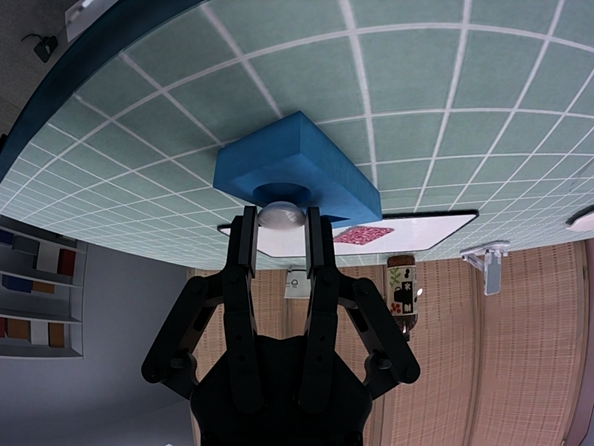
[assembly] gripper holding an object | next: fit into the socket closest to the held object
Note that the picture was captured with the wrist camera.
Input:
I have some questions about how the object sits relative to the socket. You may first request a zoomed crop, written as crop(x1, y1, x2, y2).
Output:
crop(220, 130, 340, 250)
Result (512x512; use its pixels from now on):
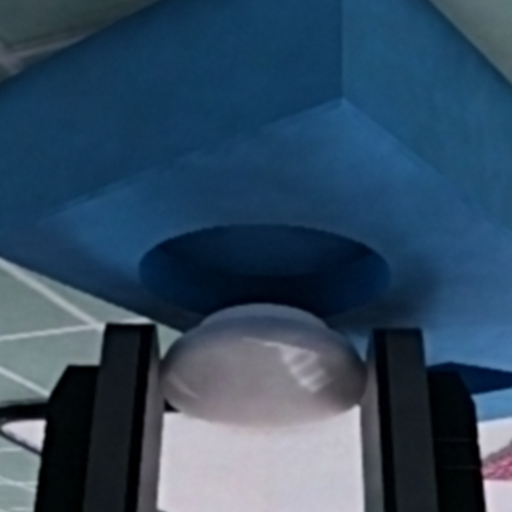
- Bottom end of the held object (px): [263, 337]
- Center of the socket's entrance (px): [264, 278]
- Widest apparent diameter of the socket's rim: 254 px
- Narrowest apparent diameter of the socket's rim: 97 px
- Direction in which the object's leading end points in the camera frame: [-0.01, -0.91, 0.42]
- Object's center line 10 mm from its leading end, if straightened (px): [261, 405]
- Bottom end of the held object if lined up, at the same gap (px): [263, 295]
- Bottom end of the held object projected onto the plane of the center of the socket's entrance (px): [263, 322]
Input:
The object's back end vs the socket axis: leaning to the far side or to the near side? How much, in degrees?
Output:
9° to the near side
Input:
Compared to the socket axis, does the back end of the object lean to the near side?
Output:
Yes
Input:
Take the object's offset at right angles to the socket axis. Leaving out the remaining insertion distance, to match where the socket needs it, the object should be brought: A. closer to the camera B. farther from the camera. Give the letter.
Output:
A
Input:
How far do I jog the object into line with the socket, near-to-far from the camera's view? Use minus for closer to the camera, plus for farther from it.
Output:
-16.6 mm
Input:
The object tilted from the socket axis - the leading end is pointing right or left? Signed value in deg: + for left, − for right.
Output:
0
